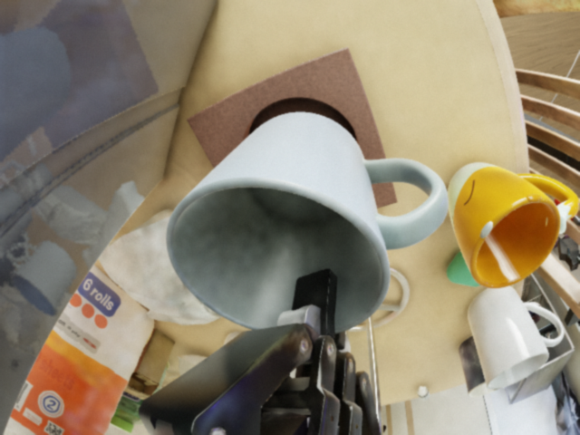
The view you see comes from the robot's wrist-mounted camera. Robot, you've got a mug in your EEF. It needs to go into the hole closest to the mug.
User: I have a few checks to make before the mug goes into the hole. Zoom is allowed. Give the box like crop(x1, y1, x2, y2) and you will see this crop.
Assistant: crop(160, 70, 460, 370)
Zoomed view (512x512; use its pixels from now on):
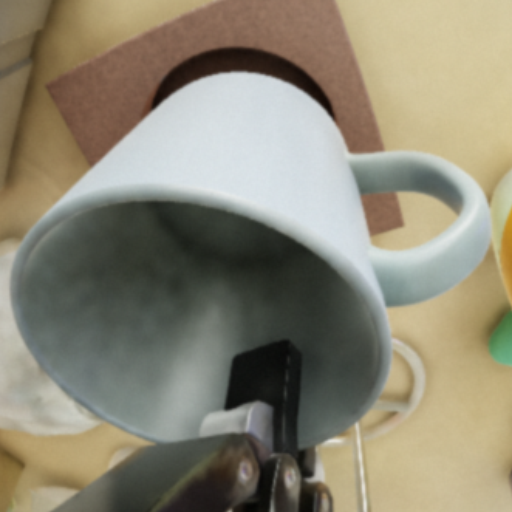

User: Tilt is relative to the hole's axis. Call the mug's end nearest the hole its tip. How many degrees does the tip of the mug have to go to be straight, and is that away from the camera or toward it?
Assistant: 5°, away from the camera

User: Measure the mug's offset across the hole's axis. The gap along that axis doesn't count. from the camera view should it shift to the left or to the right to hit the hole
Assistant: to the left

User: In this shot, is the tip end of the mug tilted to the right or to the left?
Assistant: It's tilted to the right.

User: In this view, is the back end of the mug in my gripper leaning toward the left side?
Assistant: Yes
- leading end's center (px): [243, 173]
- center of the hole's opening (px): [238, 148]
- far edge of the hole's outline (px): [223, 234]
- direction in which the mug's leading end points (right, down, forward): [0.18, -0.61, 0.77]
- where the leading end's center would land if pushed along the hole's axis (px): [247, 149]
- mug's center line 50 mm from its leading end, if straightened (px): [232, 247]
